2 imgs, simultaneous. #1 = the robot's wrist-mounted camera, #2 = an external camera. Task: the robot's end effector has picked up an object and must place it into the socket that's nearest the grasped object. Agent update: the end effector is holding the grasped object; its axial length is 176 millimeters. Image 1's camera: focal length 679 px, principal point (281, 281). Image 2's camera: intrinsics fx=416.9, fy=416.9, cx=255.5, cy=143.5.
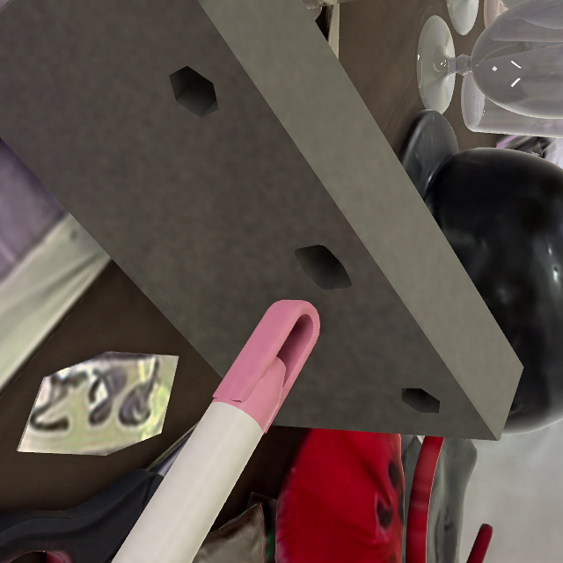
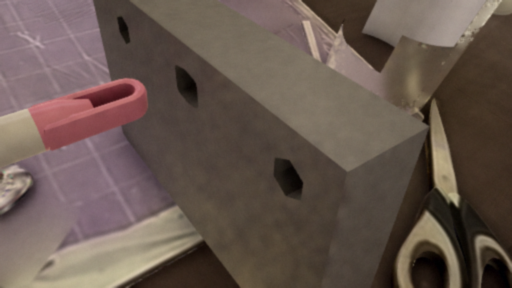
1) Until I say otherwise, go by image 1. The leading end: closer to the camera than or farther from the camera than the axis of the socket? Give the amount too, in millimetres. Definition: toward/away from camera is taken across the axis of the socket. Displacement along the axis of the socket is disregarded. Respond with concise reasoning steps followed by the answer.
Image 1: leading end at (303, 306), socket at (323, 268)
Image 2: leading end at (145, 93), socket at (186, 86)
Let g be the gap along the axis, d the offset away from image 1's camera, and s the offset to the right in image 1
s ≈ 0.7 mm
In image 1 it looks 10.3 mm out along the axis: 0.81 g + 0.59 d = 10.3
In image 2 it looks -2.1 mm across the axis (down is positive): 1.0 d - 0.02 s = -2.1
Solving: g = 14.2 mm, d = -2.1 mm
So: Closer, 2.1 mm

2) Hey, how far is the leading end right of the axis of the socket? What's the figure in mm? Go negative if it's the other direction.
0.7
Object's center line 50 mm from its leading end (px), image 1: (194, 490)
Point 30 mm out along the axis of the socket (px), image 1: (268, 359)
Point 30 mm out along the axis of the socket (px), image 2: (98, 116)
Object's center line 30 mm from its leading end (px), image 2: (47, 126)
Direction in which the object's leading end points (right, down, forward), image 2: [0.80, -0.37, 0.47]
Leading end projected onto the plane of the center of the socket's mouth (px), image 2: (185, 80)
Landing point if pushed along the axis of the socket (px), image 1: (328, 265)

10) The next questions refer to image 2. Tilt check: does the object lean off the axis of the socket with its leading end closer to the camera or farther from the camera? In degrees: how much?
0°

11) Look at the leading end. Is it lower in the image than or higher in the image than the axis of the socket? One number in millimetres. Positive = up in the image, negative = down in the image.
2.1

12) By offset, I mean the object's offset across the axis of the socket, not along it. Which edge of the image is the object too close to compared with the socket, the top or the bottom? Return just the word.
top
